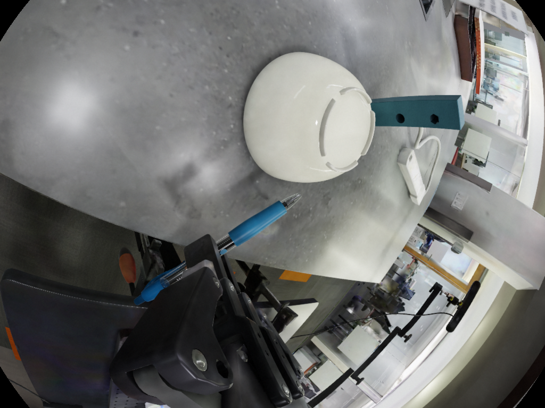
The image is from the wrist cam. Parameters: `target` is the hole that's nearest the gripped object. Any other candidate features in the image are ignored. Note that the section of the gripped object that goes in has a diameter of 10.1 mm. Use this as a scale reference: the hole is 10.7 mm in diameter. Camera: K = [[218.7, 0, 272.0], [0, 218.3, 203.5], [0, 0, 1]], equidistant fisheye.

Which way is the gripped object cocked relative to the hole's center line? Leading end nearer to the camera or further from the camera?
Nearer
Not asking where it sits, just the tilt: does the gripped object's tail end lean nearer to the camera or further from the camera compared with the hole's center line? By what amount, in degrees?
Further, 9°
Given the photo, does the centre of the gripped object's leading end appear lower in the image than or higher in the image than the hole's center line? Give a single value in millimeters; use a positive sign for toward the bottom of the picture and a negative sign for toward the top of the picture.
3
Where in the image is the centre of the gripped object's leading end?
(300, 194)
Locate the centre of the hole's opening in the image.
(400, 118)
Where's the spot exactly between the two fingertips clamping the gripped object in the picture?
(204, 249)
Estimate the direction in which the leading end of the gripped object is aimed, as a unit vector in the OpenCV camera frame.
[0.83, -0.54, 0.15]
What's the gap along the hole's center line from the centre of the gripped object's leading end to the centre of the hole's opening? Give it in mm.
147 mm
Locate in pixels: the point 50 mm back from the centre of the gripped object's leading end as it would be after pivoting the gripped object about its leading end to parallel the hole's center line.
(239, 237)
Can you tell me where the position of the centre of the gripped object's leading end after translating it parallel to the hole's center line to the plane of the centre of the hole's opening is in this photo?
(399, 122)
